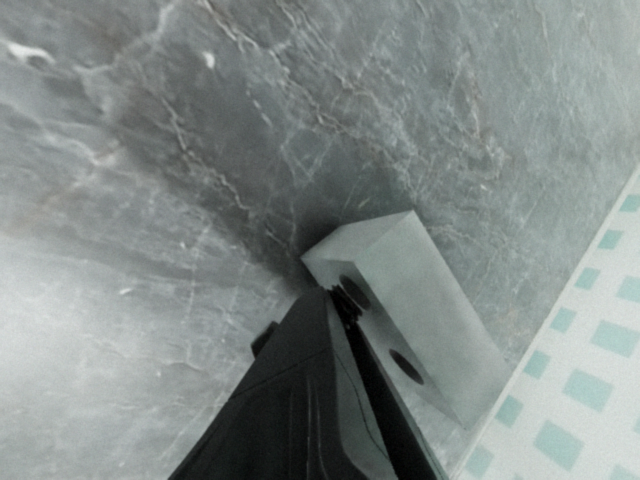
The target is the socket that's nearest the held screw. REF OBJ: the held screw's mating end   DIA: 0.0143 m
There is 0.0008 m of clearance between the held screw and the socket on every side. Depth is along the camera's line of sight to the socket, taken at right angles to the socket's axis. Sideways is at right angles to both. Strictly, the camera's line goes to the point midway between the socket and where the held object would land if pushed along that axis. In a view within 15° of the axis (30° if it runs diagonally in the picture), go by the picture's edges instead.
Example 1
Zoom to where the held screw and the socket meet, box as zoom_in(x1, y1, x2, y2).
zoom_in(310, 240, 410, 340)
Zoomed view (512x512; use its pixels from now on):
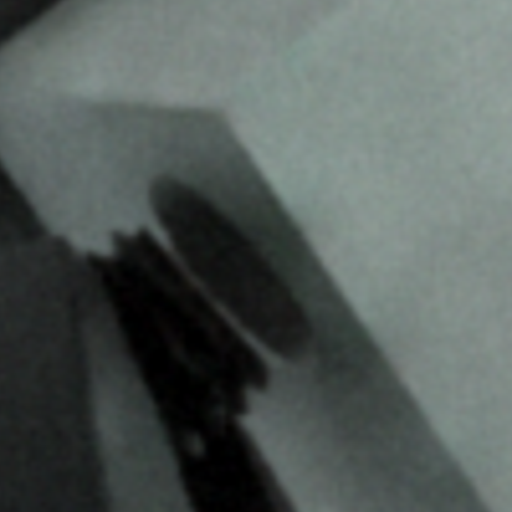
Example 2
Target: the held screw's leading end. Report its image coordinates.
(208, 297)
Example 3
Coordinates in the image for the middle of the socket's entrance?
(229, 270)
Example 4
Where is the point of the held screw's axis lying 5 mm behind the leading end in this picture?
(150, 349)
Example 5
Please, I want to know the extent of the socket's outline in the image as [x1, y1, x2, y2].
[148, 175, 317, 366]
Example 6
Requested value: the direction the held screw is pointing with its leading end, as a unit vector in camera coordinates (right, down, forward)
[0.75, -0.66, 0.04]
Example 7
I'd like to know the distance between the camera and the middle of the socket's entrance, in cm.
9.6 cm
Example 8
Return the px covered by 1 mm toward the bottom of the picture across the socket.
15.5
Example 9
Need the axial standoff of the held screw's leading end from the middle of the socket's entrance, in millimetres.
2.8
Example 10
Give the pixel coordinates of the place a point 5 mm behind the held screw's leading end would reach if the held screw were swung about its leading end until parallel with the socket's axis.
(151, 348)
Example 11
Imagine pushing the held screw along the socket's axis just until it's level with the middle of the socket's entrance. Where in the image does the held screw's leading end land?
(240, 269)
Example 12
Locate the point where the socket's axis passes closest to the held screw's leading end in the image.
(198, 298)
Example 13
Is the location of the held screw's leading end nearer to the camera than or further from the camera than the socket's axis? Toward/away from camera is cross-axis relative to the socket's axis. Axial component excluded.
Nearer
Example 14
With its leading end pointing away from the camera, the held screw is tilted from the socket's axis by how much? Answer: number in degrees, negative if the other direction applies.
-15.2
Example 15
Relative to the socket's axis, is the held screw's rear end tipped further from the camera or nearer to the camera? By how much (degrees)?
15.2° further
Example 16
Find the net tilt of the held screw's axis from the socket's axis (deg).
15.2
